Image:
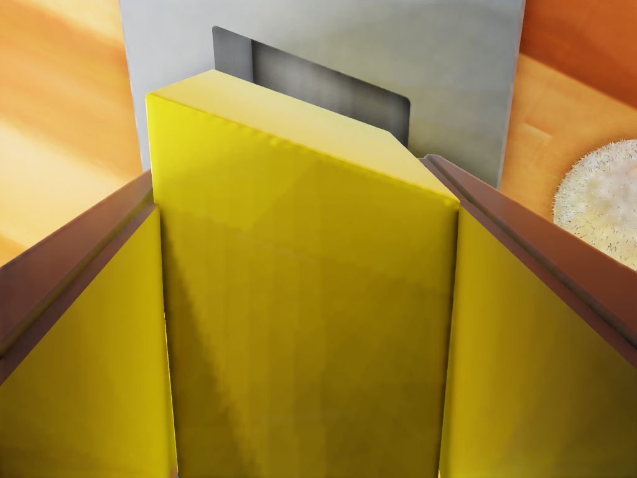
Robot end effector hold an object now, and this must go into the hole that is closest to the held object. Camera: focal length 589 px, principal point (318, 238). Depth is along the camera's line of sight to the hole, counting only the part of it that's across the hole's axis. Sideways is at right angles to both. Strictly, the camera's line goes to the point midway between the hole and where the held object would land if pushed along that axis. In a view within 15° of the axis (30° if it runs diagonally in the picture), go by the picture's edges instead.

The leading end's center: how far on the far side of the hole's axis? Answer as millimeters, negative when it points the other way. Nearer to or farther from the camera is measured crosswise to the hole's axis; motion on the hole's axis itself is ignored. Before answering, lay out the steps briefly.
Leading end at (303, 225), hole at (311, 191)
Gap along the axis ≈ 6.5 mm
Pushed straight in, it lands at (312, 210)
Its miss has a component of 16.4 px farther from the camera
Scale that way ≈ 5.4 px/mm
Offset = 16.4 / 5.4 = 3.0 mm
Answer: 3.0

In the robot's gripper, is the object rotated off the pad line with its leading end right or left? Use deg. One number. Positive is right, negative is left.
0

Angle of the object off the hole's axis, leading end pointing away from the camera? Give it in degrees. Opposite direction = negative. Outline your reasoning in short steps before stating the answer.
Leading end at (303, 225)
30 mm back along its center line: (307, 306)
If it were straight, that would be at (243, 332)
The difference has a component of 48.4 px closer to the camera
At about 7.17 px/mm, that's 48.4 / 7.17 = 6.8 mm
Its back end leans asin(6.8 / 30) = 13° that way, so its leading end points farther from the camera
Answer: 13

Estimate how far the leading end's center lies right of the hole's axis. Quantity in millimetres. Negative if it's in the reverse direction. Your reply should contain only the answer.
1.7

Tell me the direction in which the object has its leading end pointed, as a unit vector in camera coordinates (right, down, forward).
[-0.04, -0.32, 0.95]

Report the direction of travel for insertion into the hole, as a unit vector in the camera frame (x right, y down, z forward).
[0.21, -0.43, 0.88]

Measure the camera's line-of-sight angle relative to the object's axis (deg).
17

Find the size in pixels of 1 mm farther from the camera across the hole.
5.5

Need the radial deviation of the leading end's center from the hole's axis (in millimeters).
3.5
